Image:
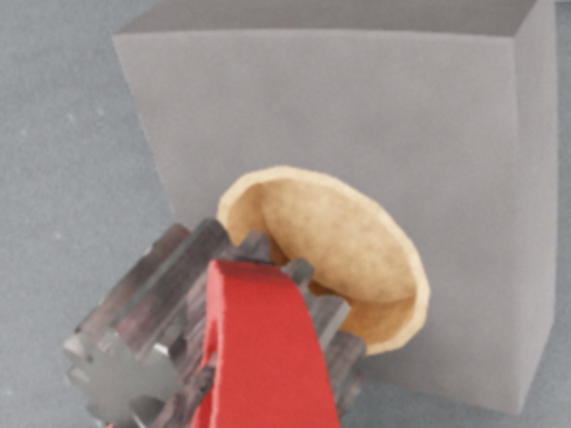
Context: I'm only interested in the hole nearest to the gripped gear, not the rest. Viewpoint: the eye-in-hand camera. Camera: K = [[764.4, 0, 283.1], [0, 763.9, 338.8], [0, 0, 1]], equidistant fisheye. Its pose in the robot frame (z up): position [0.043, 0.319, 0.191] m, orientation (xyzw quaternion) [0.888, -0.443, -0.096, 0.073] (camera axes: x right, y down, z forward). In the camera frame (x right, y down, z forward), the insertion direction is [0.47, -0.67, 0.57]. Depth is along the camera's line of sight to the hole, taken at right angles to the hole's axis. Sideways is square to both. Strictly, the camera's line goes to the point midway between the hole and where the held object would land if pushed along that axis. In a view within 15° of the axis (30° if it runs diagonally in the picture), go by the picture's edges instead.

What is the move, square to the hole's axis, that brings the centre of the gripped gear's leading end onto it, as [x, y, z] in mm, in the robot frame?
[-10.6, -4.0, -9.3]
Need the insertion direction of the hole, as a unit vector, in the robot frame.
[0.66, 0.00, -0.75]
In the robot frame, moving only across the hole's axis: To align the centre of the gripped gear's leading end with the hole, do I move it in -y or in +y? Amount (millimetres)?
-y, 4.0 mm
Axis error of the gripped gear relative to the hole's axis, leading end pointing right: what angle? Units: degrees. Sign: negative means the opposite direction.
0
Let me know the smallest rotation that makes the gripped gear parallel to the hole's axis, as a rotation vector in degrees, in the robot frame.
[0, 2, 0]
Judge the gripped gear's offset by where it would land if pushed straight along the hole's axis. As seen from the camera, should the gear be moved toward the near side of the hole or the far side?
far
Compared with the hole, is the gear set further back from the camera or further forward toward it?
Further forward
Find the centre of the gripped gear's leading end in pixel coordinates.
(255, 317)
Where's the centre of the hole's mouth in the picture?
(317, 268)
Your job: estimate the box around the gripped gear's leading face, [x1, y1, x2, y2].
[153, 218, 368, 403]
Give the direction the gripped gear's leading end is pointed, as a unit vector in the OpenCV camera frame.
[0.49, -0.68, 0.54]
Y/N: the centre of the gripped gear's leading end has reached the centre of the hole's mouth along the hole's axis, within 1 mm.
No
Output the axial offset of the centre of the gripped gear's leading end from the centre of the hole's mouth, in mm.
29.2 mm
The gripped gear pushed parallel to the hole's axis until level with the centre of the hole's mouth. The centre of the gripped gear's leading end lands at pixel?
(330, 218)
